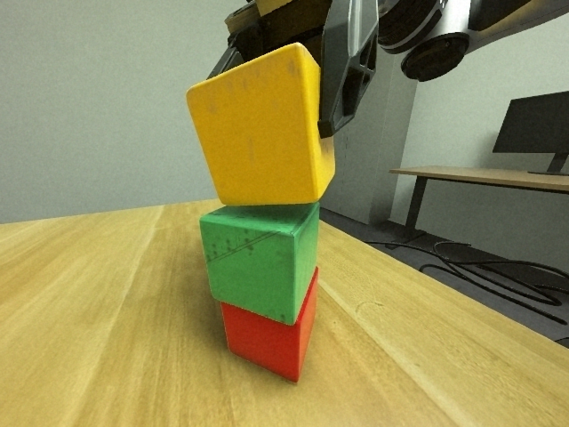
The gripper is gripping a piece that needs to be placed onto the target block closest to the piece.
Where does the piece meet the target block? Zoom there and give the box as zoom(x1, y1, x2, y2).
zoom(140, 30, 430, 320)
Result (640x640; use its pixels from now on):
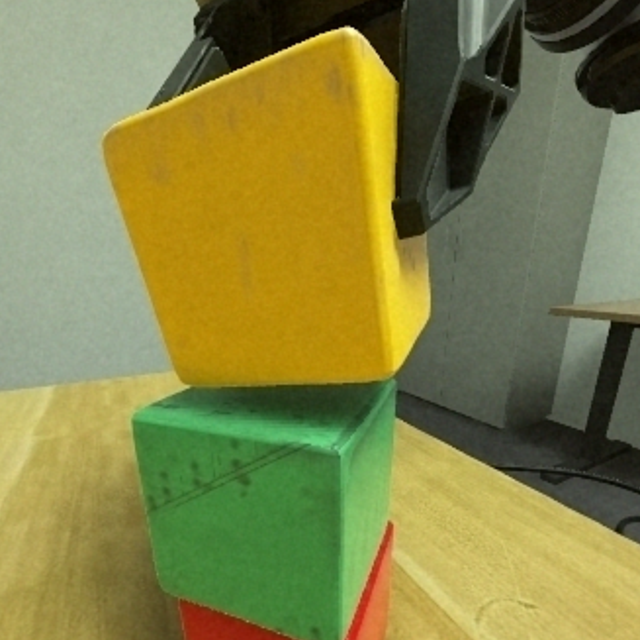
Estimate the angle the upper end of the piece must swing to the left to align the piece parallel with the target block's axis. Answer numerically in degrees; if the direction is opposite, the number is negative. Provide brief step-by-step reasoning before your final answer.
Lower end at [318, 350]
30 mm back along its center line: [287, 184]
If it were straight, that would be at [316, 183]
The difference has a component of 29.1 px to the left
At about 5.68 px/mm, that's 29.1 / 5.68 = 5.1 mm
Its upper end leans asin(5.1 / 30) = 10° that way, so its lower end points to the right
Final answer: -10
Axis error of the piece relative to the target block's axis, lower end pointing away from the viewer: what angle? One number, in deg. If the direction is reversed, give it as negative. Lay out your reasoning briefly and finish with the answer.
If it were straight, the piece would be seen about 78° from end-on
It's seen about 76° from end-on
Its upper end leans 78 - 76 = 2° toward the viewer, so its lower end points away from the viewer
Final answer: 2
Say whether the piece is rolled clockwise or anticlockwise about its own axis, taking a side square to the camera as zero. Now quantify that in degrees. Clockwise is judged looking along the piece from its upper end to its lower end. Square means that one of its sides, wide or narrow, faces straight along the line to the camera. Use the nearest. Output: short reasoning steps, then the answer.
Across its lower end, its midline runs from [236, 356] to [418, 343]
Square to the camera, that would run from [221, 368] to [415, 332]
So it's rolled about 25° clockwise
Final answer: clockwise, 25 degrees
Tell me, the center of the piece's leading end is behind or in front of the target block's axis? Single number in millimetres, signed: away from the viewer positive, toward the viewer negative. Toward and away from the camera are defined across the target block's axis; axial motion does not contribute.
3.2
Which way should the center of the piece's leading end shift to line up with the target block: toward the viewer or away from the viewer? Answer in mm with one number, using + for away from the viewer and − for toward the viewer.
-3.2
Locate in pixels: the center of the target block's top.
[279, 391]
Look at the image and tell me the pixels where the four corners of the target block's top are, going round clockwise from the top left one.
[123, 412], [246, 361], [398, 375], [343, 448]
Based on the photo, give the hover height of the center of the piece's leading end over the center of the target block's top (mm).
7.5 mm
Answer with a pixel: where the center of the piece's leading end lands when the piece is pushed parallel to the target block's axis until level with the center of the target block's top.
[318, 385]
